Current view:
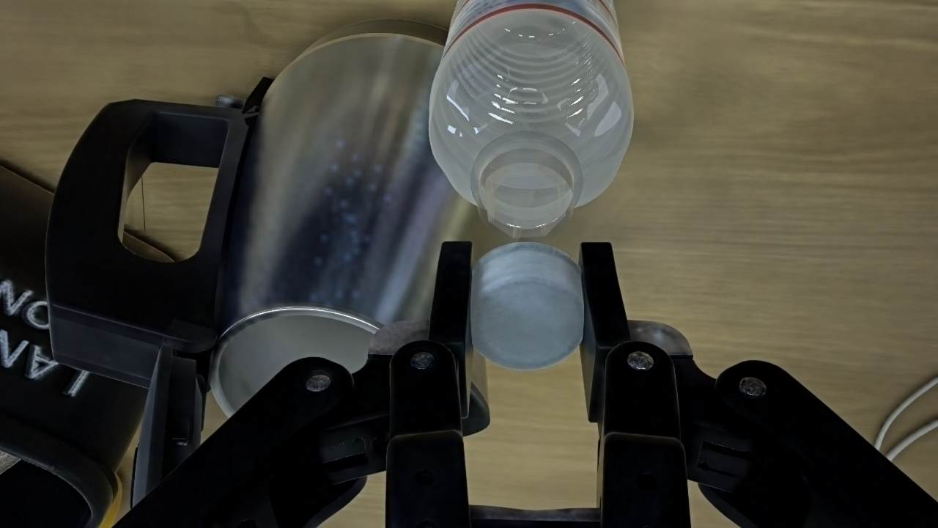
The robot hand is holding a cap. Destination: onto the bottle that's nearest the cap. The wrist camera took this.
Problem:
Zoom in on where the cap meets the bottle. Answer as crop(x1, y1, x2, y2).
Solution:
crop(380, 50, 690, 360)
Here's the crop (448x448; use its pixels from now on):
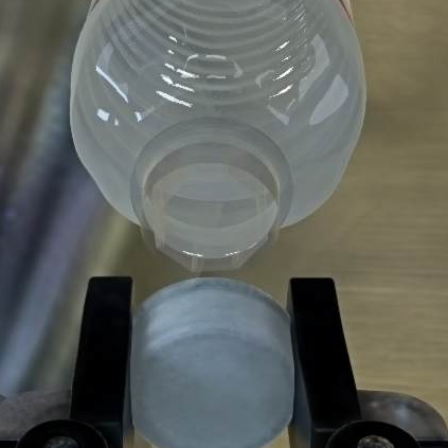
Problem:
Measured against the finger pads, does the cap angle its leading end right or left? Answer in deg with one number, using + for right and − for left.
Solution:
0
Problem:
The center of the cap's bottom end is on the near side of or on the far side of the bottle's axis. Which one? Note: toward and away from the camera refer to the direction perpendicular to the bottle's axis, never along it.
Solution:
far side
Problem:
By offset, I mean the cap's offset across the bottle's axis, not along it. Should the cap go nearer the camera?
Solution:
Yes
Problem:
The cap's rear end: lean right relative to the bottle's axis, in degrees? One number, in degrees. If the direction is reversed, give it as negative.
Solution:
+3
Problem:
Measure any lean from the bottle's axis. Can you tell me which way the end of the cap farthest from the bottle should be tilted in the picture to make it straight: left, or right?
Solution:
Left
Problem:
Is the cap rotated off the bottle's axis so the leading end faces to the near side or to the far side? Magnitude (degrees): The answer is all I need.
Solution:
far side, 4°
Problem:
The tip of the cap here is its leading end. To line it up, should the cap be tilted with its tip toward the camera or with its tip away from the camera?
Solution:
Tilt it 4° with its tip toward the camera.
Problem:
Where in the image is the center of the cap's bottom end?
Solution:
(208, 353)
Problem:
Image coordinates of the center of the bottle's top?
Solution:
(209, 224)
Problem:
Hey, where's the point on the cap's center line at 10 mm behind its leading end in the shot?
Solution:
(210, 391)
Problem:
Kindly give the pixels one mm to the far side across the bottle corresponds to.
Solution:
4.7
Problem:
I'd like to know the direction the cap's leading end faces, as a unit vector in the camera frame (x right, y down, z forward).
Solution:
[0.04, -0.55, 0.84]
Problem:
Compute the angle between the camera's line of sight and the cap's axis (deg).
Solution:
36°
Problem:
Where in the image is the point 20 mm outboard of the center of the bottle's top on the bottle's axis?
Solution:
(206, 290)
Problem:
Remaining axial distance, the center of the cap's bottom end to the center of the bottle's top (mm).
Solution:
30.9 mm
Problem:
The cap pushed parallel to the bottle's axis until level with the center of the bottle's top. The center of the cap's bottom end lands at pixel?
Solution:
(213, 244)
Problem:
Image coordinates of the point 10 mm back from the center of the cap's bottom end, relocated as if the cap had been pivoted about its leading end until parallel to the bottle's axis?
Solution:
(207, 395)
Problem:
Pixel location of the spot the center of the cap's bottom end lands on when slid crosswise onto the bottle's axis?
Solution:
(203, 331)
